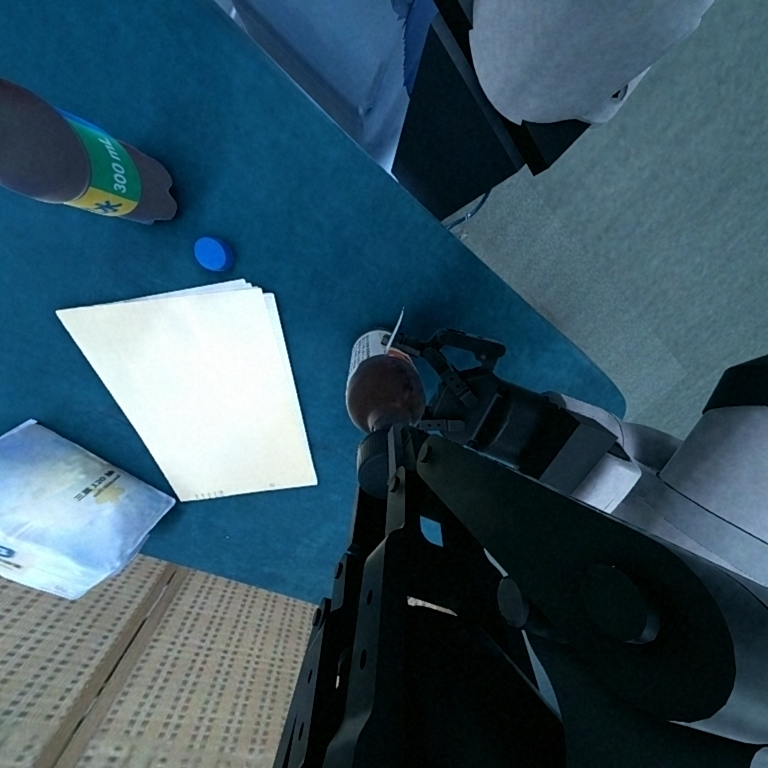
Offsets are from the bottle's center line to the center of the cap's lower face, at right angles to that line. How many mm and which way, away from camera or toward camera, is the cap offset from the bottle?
7.8 mm toward the camera.
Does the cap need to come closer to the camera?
No.
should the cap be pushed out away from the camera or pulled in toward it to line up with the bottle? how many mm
pushed out away from the camera, 7.8 mm
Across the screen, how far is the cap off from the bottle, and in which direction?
5.1 mm to the left
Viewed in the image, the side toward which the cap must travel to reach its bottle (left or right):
Right
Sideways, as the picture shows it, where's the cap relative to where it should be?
Too far left
